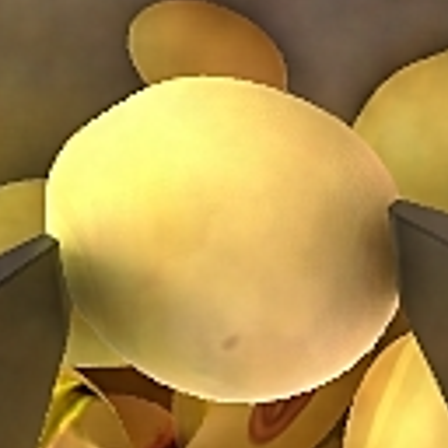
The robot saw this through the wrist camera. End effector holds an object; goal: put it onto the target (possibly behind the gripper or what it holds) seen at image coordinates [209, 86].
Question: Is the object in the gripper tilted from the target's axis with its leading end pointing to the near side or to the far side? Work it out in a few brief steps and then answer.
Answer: If it were straight, the object would be seen about 37° from end-on
It's seen about 40° from end-on
Its back end leans 40 - 37 = 3° to the far side, so its leading end points to the near side
Answer: near side

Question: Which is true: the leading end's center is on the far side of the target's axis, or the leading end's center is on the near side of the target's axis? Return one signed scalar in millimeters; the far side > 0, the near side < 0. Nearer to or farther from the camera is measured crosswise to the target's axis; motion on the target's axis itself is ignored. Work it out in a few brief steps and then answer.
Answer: Leading end at [226, 222], target at [209, 86]
Gap along the axis ≈ 43.2 mm
Pushed straight on, it lands at [213, 102]
Its miss has a component of 16.6 px to the far side
Scale that way ≈ 3.83 px/mm
Offset = 16.6 / 3.83 = 4.3 mm
Answer: 4.3
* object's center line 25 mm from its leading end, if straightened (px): [236, 321]
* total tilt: 3 degrees
